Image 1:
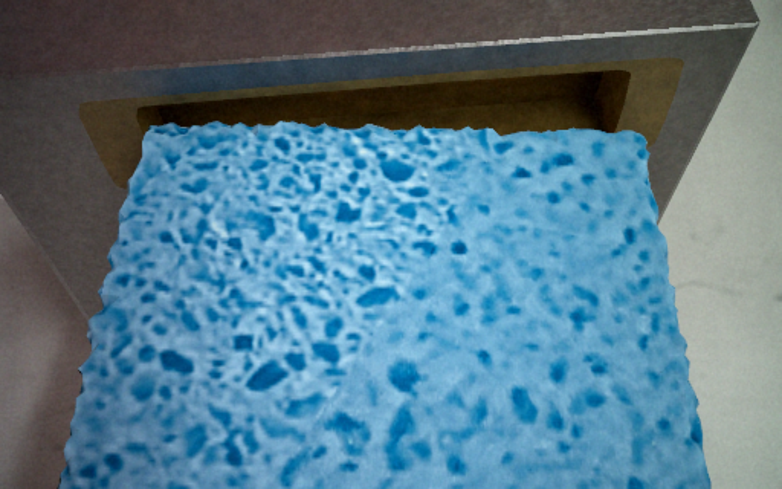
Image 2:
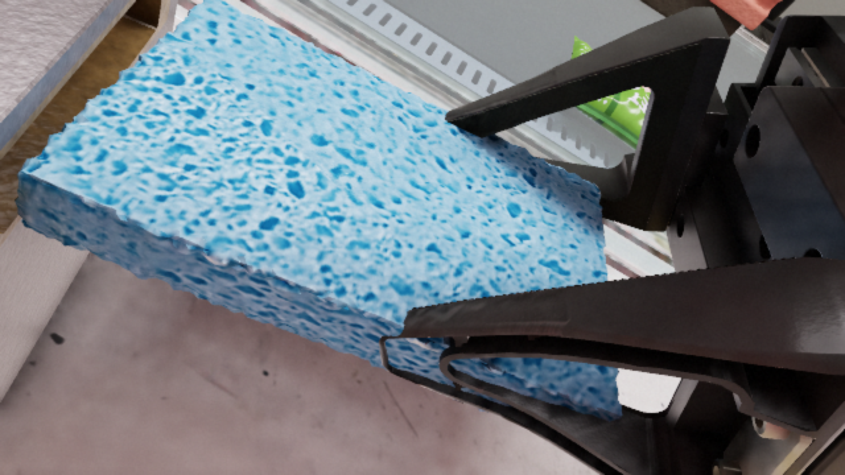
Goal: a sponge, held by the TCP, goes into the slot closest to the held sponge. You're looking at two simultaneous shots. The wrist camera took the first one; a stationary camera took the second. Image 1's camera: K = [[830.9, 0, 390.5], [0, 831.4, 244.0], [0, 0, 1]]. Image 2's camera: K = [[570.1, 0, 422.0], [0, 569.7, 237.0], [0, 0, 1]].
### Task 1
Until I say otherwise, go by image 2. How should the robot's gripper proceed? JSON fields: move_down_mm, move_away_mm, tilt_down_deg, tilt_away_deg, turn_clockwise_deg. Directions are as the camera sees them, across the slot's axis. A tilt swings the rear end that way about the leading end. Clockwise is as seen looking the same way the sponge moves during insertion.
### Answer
{"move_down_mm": 0.4, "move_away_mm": -0.3, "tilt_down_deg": -3, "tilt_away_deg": 6, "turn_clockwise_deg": 0}
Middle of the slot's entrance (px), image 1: (389, 126)
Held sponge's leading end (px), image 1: (395, 153)
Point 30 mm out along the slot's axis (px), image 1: (409, 286)
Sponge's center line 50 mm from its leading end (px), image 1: (390, 459)
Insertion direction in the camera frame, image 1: [-0.10, -0.84, 0.53]
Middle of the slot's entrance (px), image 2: (96, 79)
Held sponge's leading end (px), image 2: (125, 88)
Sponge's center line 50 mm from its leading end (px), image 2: (337, 183)
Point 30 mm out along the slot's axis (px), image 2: (235, 133)
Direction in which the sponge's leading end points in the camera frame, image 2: [-0.90, -0.40, -0.19]
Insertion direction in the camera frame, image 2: [-0.90, -0.33, -0.29]
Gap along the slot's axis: 0.58 cm
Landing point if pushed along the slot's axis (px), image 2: (97, 78)
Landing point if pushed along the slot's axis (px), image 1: (392, 125)
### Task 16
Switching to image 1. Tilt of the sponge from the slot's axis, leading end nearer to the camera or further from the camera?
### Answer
Further
